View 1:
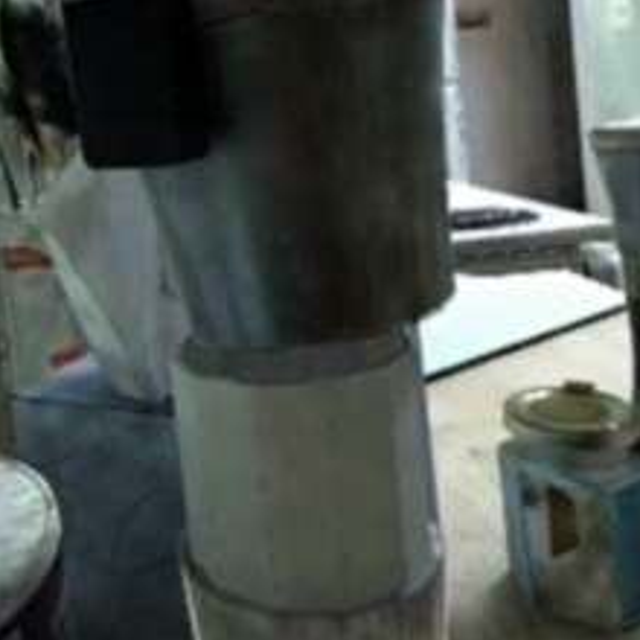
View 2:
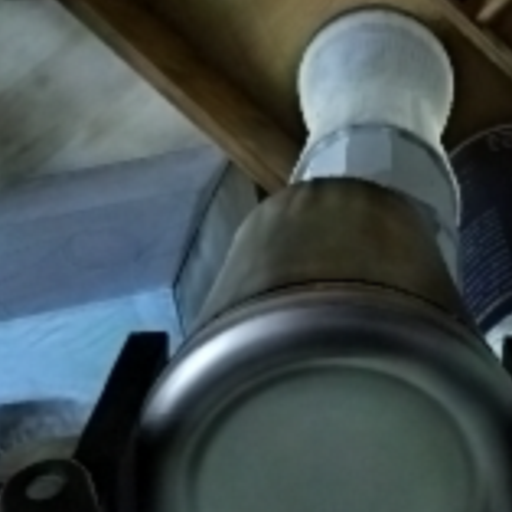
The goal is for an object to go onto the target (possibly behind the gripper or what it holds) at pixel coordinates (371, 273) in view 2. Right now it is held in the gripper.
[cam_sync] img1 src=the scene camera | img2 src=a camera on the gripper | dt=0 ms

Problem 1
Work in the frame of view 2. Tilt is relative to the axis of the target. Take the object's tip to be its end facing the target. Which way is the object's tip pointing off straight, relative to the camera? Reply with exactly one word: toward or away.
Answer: toward
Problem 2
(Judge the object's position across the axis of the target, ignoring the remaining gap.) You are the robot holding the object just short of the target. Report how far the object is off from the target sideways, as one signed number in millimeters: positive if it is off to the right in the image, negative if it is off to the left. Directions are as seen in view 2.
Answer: -8 mm
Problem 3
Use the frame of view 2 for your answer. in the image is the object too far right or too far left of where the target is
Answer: too far left
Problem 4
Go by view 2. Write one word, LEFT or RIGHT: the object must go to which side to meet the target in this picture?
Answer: RIGHT
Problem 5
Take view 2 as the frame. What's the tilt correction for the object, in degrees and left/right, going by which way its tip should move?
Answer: 3° right
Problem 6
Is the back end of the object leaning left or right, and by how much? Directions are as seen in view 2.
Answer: Right, 3°
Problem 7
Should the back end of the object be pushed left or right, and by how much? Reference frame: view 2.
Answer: Left, 3°
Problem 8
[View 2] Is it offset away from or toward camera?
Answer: Toward
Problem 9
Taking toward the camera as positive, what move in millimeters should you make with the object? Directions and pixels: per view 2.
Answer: -2 mm
